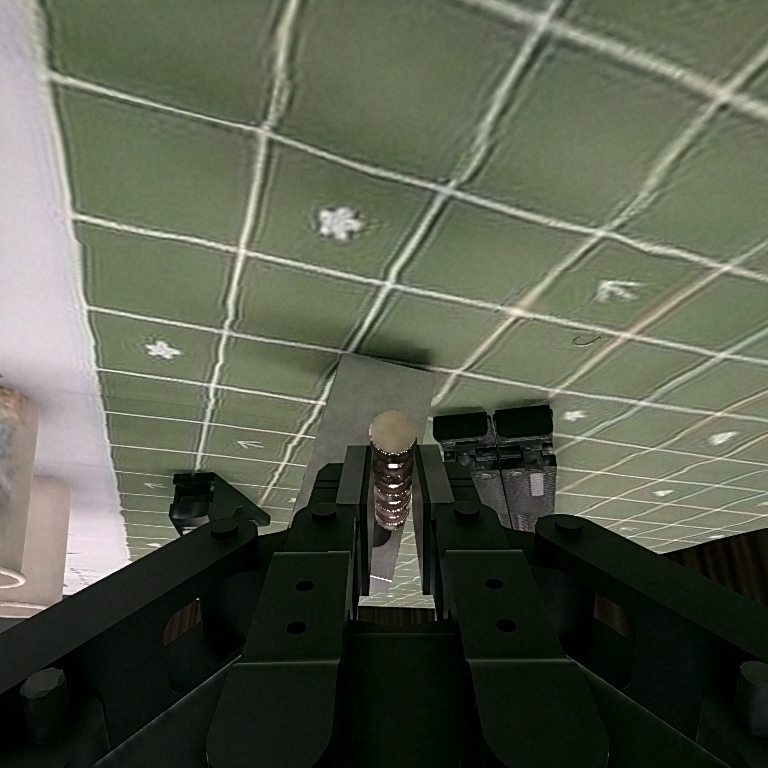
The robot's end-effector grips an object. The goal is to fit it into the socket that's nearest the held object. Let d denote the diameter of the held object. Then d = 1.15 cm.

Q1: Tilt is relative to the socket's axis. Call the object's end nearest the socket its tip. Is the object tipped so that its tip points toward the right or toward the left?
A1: Its tip points toward the right.

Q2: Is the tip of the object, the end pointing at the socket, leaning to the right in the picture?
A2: Yes

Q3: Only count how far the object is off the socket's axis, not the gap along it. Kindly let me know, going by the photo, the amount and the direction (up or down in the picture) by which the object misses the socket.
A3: Up, 3 mm

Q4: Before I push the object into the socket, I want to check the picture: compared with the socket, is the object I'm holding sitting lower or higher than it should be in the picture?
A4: higher

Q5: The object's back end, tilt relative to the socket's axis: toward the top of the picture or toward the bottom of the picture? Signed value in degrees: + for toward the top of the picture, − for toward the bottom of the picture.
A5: 1

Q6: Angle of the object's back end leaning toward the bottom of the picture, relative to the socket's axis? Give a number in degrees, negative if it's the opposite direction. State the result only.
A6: -1
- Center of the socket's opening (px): (374, 529)
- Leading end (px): (392, 520)
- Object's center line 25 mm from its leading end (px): (392, 499)
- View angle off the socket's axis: 13 degrees
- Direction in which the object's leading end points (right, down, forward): [0.01, 0.47, 0.88]

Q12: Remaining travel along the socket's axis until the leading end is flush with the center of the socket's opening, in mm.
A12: Can't tell exactly when looking along the axis: about 0 to 20 mm. A look from the side would settle it.
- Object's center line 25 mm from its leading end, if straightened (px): (397, 500)
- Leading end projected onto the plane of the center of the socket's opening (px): (391, 520)
